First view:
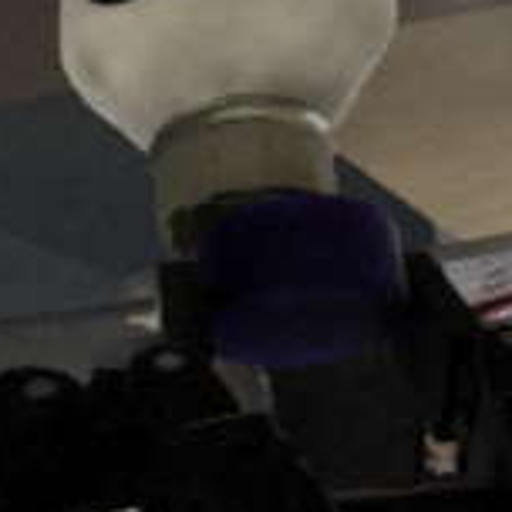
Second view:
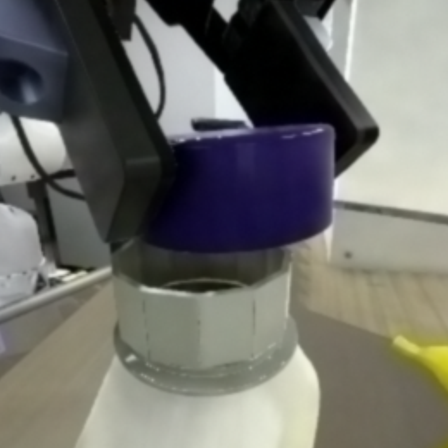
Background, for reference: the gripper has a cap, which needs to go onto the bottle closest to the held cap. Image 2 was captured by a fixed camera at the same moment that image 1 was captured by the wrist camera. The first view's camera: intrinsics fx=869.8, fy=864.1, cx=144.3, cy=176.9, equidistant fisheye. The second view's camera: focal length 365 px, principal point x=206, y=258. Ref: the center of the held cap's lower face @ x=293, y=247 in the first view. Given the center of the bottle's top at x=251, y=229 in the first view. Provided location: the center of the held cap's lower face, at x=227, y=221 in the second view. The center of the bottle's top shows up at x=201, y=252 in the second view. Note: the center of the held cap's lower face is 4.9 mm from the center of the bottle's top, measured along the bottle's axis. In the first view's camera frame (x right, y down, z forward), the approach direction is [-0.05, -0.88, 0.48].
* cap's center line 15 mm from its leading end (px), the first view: x=302, y=318
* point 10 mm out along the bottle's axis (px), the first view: x=257, y=276
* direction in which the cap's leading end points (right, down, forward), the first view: [-0.04, -0.85, 0.53]
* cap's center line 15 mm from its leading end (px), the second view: x=223, y=146
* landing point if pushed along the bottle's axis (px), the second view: x=227, y=243
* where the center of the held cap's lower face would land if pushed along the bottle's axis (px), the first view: x=290, y=225
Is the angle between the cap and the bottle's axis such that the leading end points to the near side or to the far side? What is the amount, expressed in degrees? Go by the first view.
far side, 4°
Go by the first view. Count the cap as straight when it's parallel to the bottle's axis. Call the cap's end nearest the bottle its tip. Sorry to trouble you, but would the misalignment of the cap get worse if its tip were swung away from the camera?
Yes
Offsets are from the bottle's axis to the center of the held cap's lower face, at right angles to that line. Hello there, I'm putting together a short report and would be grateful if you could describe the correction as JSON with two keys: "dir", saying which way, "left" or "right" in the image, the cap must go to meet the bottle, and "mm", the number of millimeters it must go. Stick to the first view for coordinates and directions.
{"dir": "left", "mm": 7.6}
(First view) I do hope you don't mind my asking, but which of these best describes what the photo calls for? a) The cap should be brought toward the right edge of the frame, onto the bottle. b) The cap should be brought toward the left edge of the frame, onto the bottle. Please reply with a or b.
b
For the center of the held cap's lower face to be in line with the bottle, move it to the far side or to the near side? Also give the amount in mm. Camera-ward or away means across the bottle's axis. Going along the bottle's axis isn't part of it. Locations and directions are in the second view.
near side, 5.3 mm
